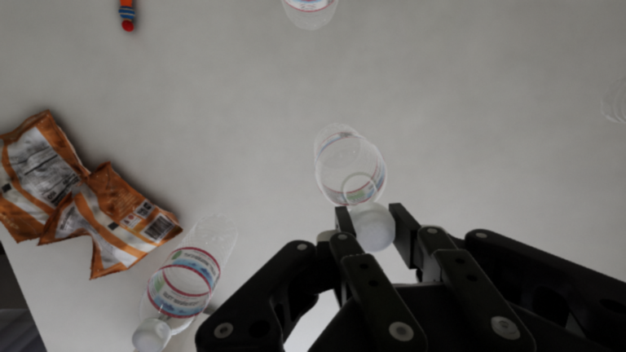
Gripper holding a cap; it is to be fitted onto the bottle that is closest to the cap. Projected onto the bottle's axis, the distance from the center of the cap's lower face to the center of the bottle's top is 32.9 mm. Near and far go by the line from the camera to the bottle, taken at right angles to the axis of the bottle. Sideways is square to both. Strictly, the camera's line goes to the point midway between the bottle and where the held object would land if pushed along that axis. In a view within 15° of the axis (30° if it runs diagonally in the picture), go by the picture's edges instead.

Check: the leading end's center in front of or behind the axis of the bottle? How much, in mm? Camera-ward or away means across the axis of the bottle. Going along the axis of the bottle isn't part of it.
Behind, 4.0 mm
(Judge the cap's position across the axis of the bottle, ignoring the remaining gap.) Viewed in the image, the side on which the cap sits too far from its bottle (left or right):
Left
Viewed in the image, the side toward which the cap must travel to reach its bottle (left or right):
Right
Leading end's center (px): (368, 223)
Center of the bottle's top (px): (361, 195)
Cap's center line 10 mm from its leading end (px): (372, 231)
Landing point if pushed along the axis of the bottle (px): (358, 202)
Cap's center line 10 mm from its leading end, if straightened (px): (372, 231)
